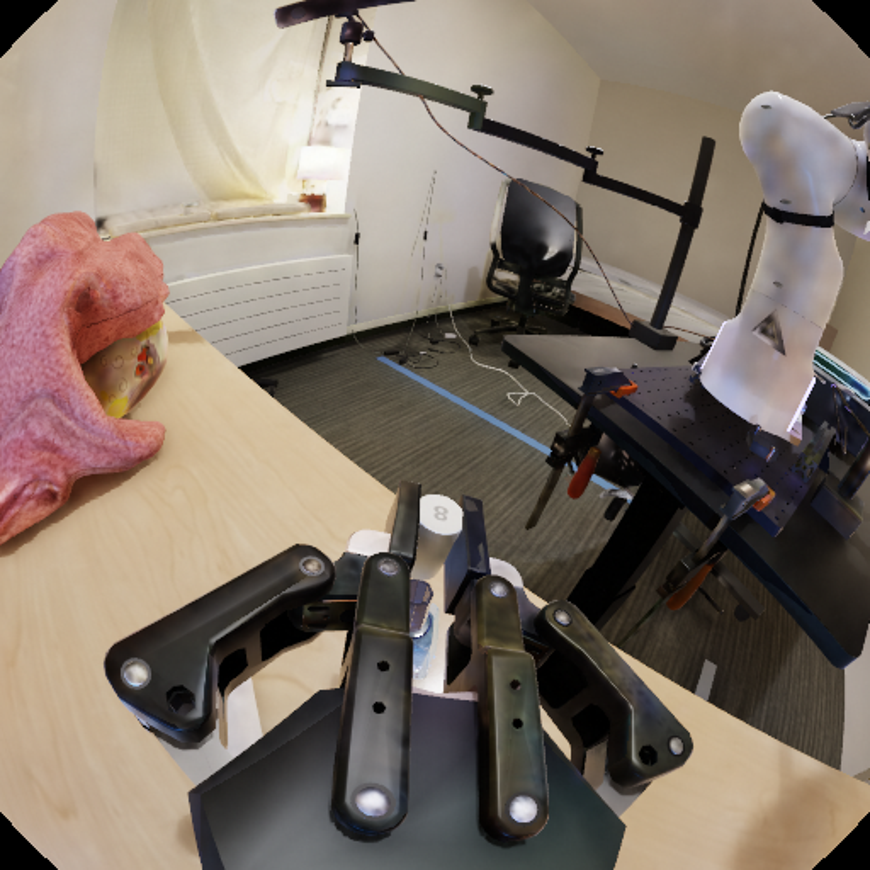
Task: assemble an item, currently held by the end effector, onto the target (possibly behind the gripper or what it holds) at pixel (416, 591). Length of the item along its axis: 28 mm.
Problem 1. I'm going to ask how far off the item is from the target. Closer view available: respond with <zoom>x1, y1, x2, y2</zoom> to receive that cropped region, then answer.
<zoom>340, 480, 510, 650</zoom>
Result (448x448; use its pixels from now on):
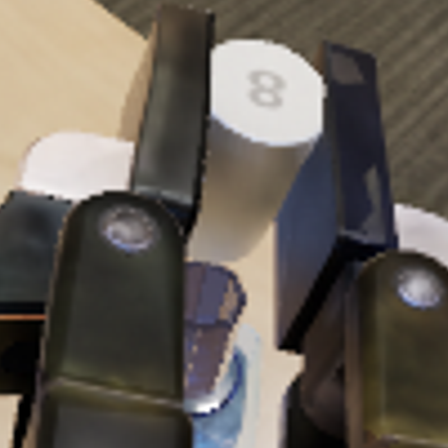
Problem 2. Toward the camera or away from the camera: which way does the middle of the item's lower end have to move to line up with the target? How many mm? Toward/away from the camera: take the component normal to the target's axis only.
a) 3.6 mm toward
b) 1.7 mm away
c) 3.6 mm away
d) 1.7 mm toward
a
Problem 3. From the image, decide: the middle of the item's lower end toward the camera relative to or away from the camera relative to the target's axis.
Away
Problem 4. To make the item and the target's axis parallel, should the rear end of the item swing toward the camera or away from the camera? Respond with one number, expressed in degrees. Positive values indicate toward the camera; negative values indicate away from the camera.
-0.8
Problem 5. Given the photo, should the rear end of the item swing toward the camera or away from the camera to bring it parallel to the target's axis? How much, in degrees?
0.8° away
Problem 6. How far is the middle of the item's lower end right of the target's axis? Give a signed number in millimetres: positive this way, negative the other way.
-2.1
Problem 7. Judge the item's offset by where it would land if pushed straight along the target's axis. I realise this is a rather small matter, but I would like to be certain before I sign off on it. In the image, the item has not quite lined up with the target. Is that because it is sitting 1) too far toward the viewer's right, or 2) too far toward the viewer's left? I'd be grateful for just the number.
2
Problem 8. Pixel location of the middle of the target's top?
(202, 294)
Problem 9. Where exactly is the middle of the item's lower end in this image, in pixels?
(206, 211)
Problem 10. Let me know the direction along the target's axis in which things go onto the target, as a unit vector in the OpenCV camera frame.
[-0.16, 0.81, 0.57]
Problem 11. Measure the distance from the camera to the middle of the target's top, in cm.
15.9 cm
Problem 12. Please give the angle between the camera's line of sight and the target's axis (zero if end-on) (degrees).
32.7
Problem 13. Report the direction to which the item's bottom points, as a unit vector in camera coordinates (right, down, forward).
[-0.30, 0.76, 0.58]
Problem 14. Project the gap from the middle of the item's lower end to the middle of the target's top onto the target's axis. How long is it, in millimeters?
16.1 mm
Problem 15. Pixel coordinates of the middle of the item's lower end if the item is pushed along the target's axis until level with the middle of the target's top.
(192, 272)
